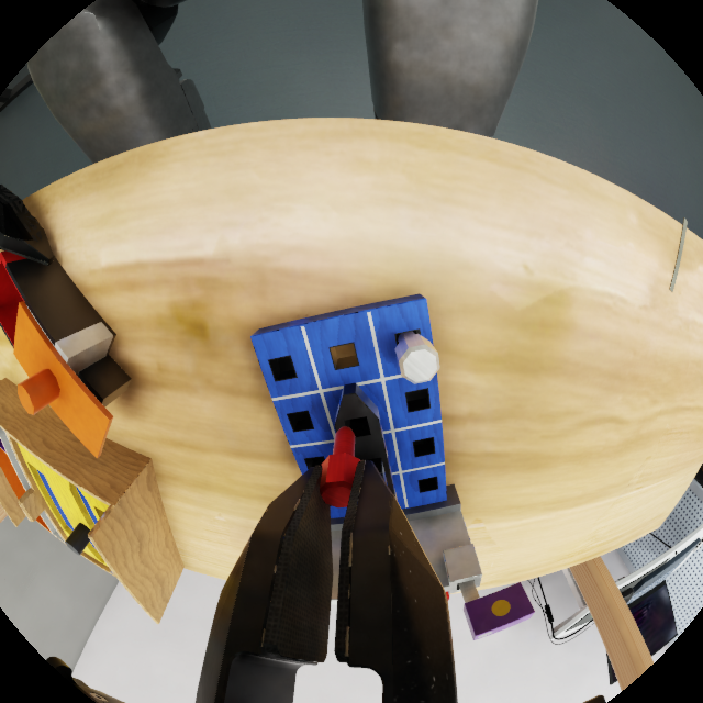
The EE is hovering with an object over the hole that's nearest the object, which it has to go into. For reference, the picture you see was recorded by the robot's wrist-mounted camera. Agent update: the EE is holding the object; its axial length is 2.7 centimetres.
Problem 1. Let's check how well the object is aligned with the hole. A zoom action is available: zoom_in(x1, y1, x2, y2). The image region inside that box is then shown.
zoom_in(290, 370, 410, 490)
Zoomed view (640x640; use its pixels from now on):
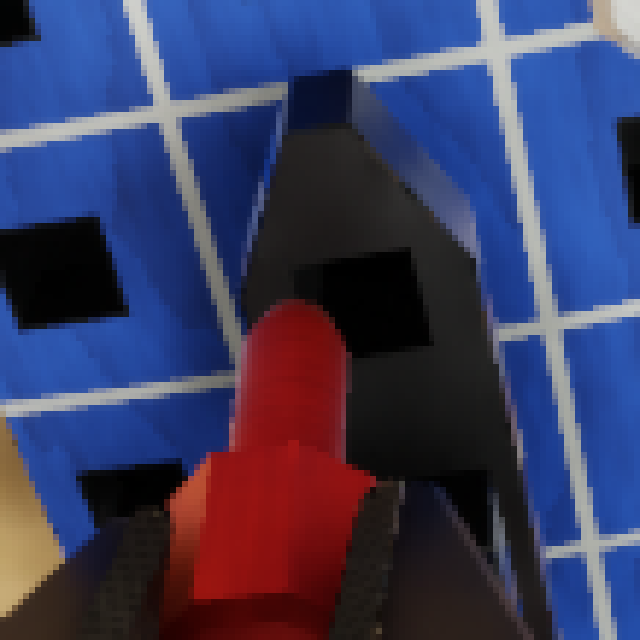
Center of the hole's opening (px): (361, 307)
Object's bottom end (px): (297, 324)
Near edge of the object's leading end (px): (298, 291)
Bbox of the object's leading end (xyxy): [254, 291, 340, 356]
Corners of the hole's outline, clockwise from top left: (287, 268), (410, 246), (434, 345), (315, 365)
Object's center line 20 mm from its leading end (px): (276, 574)
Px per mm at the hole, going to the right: 16.1
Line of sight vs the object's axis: 41 deg
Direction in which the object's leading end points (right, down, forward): [0.04, -0.43, 0.90]
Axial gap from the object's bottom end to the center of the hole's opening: 2.9 mm
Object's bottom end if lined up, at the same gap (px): (361, 334)
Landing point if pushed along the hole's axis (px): (299, 297)
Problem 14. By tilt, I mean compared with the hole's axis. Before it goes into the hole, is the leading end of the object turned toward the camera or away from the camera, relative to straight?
toward
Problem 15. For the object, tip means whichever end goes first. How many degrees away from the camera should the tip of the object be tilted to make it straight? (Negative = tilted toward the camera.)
6°
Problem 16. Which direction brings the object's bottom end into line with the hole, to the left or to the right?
Right
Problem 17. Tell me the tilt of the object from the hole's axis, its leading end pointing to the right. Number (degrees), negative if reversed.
0
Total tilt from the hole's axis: 6 deg
